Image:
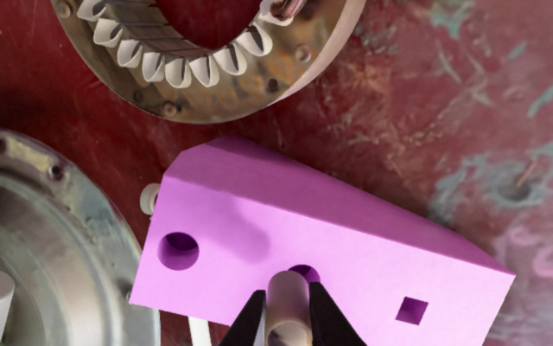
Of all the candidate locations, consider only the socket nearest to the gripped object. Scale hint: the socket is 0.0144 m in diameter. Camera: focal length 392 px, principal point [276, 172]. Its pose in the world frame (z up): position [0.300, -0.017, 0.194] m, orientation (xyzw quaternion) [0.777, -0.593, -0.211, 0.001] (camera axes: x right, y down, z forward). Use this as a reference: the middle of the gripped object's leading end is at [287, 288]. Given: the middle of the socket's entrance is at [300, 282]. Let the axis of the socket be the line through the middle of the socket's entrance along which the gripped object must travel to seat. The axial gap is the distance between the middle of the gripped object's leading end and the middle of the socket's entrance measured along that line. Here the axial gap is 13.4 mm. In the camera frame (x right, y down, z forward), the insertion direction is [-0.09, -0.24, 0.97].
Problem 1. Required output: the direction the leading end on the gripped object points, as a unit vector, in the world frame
[-0.10, 0.29, -0.95]
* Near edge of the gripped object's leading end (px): [283, 270]

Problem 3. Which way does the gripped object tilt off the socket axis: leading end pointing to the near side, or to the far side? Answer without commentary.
Far side
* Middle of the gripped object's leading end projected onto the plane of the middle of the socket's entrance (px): [283, 269]

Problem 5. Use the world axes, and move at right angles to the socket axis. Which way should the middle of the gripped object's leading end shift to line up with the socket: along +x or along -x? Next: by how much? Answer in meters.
0.0043 m -x

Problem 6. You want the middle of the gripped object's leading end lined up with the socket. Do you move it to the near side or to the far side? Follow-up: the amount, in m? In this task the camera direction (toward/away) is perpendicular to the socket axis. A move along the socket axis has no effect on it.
0.0071 m to the far side

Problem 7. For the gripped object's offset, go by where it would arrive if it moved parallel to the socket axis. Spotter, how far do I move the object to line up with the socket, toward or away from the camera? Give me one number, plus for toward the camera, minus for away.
-7.1 mm

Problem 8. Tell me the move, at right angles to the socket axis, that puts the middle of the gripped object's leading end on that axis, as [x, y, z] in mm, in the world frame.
[-4.3, -7.0, -2.4]
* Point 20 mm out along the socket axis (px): [310, 315]

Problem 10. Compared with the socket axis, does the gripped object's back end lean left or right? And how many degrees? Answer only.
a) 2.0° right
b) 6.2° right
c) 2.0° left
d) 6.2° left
d

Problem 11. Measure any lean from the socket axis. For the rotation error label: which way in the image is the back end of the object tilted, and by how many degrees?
Left, 6.2°

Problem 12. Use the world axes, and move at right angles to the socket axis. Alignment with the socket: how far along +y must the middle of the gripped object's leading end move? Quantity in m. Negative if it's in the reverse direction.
-0.0070
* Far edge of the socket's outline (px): [305, 299]
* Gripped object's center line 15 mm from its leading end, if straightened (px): [293, 315]

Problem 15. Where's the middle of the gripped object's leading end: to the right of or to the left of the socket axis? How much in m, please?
0.0048 m left

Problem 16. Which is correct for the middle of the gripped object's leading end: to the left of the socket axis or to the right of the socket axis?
Left
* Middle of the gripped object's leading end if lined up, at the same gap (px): [306, 303]
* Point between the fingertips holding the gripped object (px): [287, 302]
